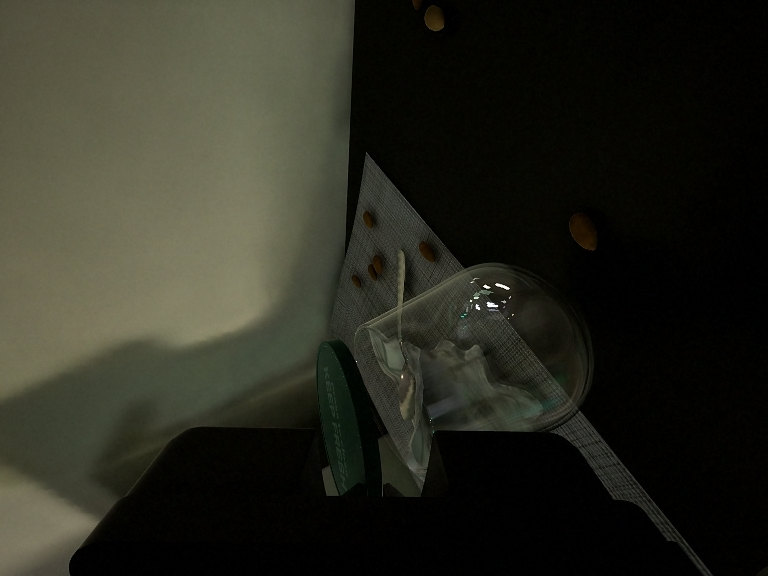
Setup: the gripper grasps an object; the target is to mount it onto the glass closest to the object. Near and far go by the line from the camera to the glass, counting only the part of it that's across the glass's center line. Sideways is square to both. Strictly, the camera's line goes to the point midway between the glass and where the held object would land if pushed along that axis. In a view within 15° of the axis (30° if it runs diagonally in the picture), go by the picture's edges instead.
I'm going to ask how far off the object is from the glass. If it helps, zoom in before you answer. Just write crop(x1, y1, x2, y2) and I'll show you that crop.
crop(190, 206, 560, 576)
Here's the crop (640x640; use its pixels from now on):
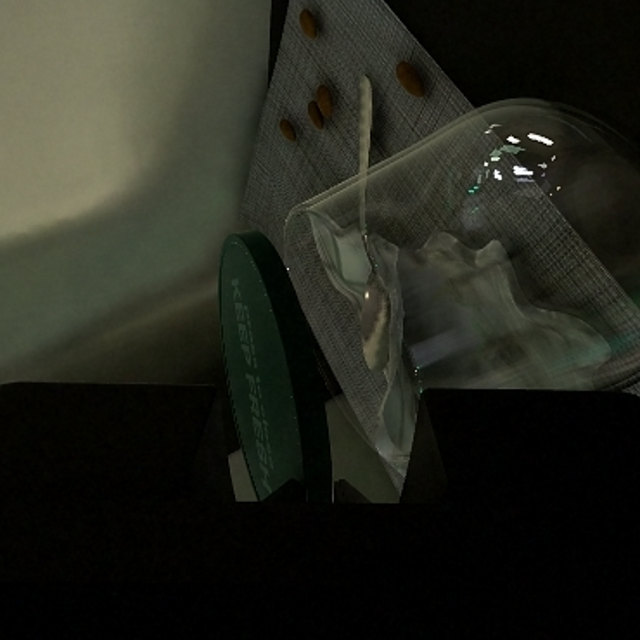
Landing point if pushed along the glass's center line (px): (314, 355)
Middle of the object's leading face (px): (274, 375)
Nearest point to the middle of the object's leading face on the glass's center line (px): (296, 354)

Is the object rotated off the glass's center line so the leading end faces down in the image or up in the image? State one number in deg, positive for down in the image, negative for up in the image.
11
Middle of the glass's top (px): (341, 331)
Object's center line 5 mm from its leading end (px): (258, 380)
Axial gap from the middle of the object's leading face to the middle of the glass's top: 1.36 cm
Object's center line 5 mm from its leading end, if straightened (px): (259, 383)

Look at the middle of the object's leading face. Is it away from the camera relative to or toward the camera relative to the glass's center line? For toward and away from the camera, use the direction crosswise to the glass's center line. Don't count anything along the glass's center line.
Away

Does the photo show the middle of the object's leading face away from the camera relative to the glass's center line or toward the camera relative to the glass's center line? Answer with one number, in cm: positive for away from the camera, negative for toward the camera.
3.14
